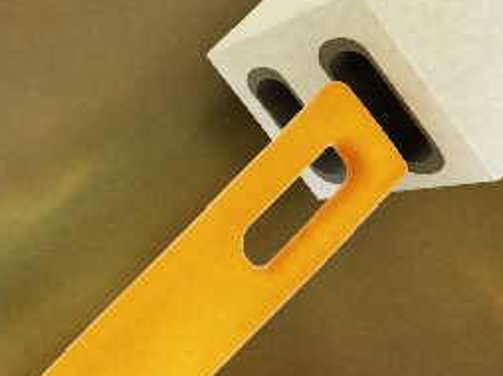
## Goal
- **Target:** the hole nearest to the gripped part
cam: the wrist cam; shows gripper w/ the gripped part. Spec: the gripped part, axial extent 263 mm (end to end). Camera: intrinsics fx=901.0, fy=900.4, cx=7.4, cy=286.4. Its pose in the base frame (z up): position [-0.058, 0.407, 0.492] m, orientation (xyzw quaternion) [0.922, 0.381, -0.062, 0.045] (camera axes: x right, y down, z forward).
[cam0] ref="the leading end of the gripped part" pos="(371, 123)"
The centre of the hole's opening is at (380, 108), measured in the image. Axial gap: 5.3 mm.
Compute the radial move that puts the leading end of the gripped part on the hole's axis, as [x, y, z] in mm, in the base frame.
[-0.6, -1.0, -3.2]

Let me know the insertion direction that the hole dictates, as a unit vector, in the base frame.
[0.00, 0.95, -0.30]

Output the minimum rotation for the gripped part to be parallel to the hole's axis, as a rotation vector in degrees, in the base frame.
[1, 0, -1]

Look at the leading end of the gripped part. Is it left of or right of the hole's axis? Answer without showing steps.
right

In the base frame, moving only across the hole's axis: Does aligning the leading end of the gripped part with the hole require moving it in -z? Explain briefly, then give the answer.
Move right ≈ -0.8 mm, along [1.00, 0.02, 0.07]
Move away from the camera ≈ 3.3 mm, along [0.08, -0.30, -0.95]
z: -0.8 × 0.07 + 3.3 × -0.95 = -3.2 mm
So: yes

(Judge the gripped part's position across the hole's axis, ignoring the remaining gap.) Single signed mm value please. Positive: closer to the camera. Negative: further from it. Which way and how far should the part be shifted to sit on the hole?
-3.3

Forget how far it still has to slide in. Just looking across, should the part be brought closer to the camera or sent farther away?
farther away

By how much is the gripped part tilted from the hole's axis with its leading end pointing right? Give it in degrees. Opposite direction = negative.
-1

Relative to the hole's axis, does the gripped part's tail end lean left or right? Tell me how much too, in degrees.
right, 1°
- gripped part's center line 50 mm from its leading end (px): (176, 330)
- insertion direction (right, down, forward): [0.71, -0.68, 0.17]
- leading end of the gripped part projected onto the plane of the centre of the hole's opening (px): (391, 103)
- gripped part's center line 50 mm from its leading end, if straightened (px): (172, 328)
